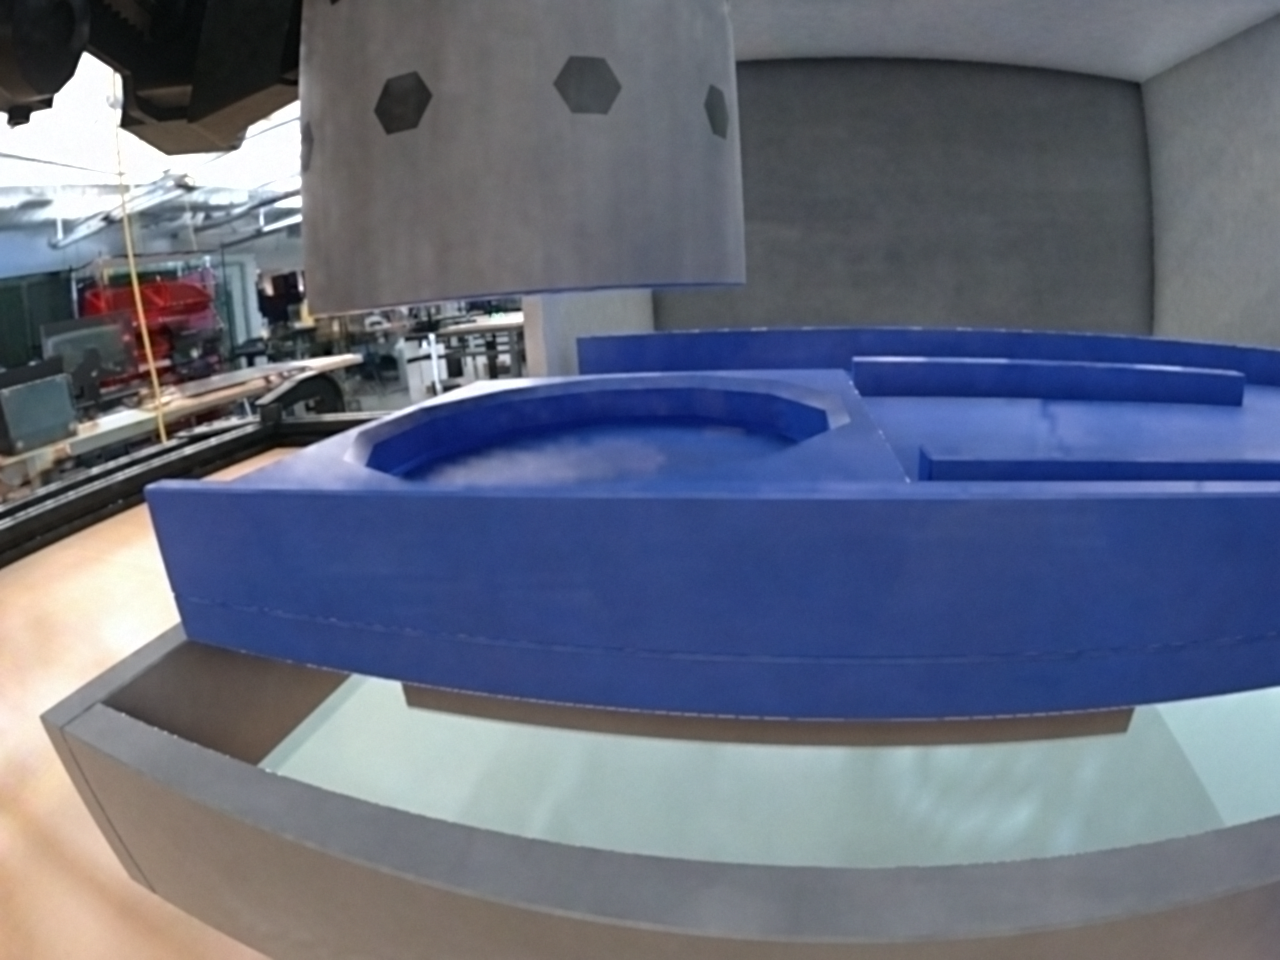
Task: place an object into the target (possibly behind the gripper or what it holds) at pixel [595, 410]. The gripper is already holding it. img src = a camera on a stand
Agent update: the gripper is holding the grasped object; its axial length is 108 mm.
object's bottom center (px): (526, 295)
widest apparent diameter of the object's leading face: 438 px
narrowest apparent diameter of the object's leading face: 11 px
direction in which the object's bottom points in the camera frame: [0.04, 0.96, 0.28]
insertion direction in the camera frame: [0.07, 0.96, 0.28]
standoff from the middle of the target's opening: 0.0163 m
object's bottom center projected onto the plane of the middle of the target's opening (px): (537, 413)
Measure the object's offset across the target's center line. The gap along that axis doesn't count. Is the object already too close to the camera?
No
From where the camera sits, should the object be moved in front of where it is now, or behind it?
in front
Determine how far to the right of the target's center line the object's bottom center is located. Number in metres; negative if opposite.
-0.0080
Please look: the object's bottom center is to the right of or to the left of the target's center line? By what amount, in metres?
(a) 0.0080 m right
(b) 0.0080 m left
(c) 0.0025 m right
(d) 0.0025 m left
b
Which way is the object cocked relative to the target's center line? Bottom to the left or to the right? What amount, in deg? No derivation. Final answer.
left, 1.2°
